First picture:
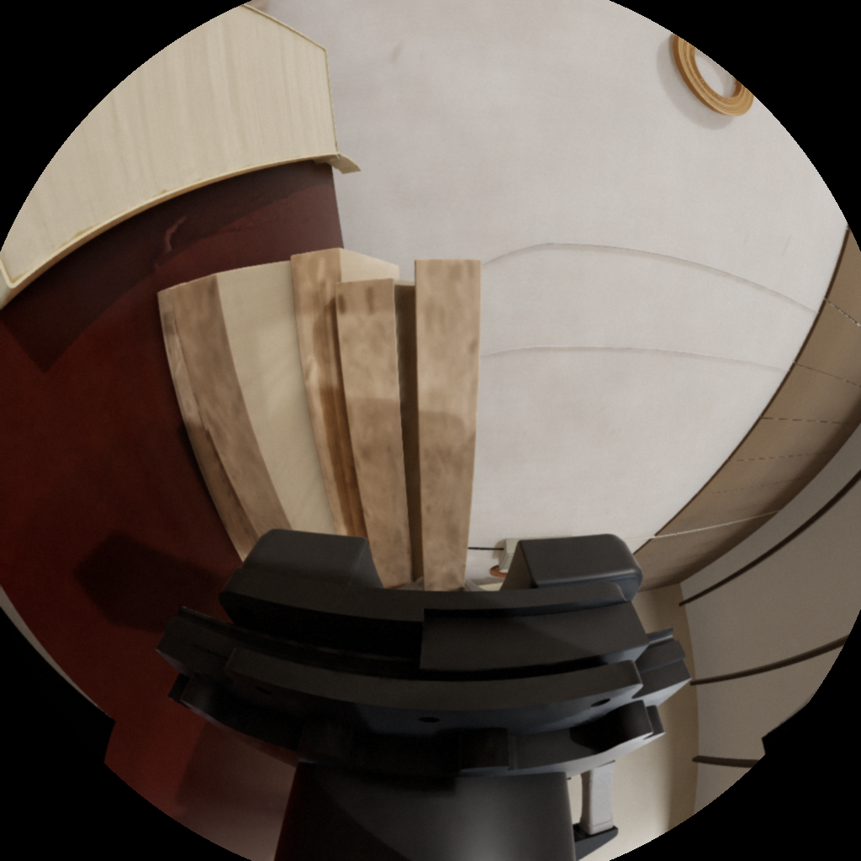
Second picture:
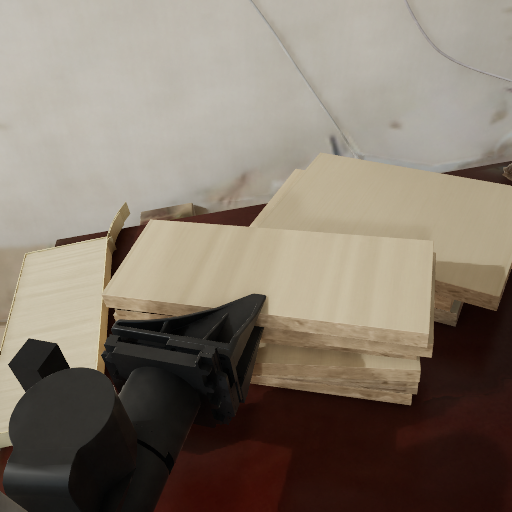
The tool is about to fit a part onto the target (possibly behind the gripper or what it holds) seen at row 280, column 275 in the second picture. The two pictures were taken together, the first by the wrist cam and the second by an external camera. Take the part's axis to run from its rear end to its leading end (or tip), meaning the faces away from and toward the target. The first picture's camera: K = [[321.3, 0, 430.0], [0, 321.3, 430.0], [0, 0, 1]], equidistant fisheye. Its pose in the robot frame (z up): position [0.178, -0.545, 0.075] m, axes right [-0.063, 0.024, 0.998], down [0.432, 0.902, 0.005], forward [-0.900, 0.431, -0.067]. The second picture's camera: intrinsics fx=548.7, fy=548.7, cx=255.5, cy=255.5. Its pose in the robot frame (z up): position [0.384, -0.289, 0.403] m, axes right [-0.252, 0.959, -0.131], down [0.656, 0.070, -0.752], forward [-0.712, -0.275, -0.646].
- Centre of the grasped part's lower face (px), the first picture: [431, 534]
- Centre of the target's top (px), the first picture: [425, 533]
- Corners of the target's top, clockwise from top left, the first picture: [393, 276], [425, 281], [434, 592], [426, 694]
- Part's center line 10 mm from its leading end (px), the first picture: [449, 535]
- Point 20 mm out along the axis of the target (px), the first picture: [459, 534]
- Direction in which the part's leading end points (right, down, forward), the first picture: [-1.00, -0.02, 0.06]
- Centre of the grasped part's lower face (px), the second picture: [269, 281]
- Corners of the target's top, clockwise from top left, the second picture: [159, 234], [436, 252], [434, 344], [113, 310]
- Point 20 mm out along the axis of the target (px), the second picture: [273, 264]
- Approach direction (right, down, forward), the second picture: [0.13, 0.75, 0.65]
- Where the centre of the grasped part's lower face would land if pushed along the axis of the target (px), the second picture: [270, 284]
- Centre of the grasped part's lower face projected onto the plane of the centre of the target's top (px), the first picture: [425, 534]
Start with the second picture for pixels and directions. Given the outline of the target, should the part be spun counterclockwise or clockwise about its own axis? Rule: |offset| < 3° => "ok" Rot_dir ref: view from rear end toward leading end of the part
ok
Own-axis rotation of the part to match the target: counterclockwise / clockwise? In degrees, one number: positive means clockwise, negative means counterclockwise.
-1
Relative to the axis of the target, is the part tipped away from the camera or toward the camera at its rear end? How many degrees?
0°
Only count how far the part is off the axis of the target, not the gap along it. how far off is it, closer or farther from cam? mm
closer, 3.1 mm
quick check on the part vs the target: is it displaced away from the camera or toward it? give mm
toward the camera, 3.1 mm
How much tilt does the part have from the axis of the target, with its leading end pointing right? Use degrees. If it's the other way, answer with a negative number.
-1
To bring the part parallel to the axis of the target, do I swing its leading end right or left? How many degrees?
1° right
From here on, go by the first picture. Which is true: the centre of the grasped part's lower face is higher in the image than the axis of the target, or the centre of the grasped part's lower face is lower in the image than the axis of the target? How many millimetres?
0.4 mm lower
